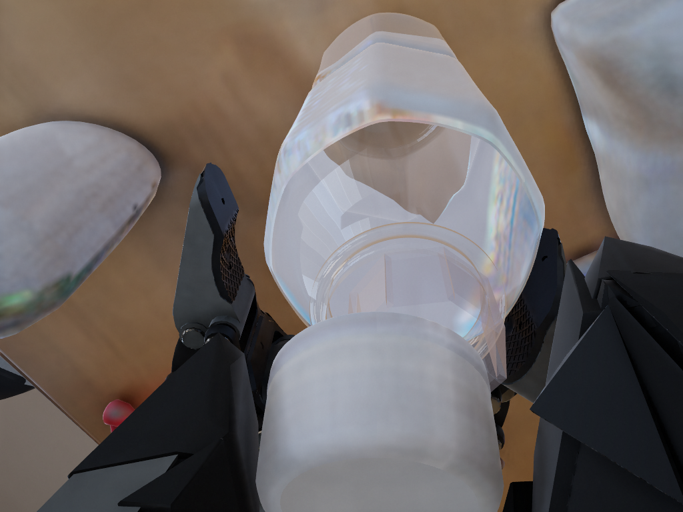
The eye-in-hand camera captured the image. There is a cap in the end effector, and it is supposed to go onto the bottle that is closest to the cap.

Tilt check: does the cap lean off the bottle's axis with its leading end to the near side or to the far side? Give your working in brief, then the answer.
If it were straight, the cap would be seen about 41° from end-on
It's seen about 53° from end-on
Its rear end leans 53 - 41 = 12° to the far side, so its leading end points to the near side
=> near side

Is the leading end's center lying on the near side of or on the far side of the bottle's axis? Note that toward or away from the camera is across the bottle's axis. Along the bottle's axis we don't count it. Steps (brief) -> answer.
Leading end at (377, 384), bottle at (427, 360)
Gap along the axis ≈ 5.7 mm
Pushed straight on, it lands at (377, 358)
Its miss has a component of 4.7 px to the near side
Scale that way ≈ 5.38 px/mm
Offset = 4.7 / 5.38 = 0.9 mm
=> near side

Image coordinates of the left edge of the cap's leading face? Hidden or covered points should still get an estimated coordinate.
(272, 388)

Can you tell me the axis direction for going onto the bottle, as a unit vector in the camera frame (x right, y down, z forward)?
[0.05, -0.47, 0.88]

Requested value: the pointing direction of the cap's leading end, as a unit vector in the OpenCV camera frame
[0.04, -0.65, 0.76]

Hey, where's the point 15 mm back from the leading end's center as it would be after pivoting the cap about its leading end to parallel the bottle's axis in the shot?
(378, 472)
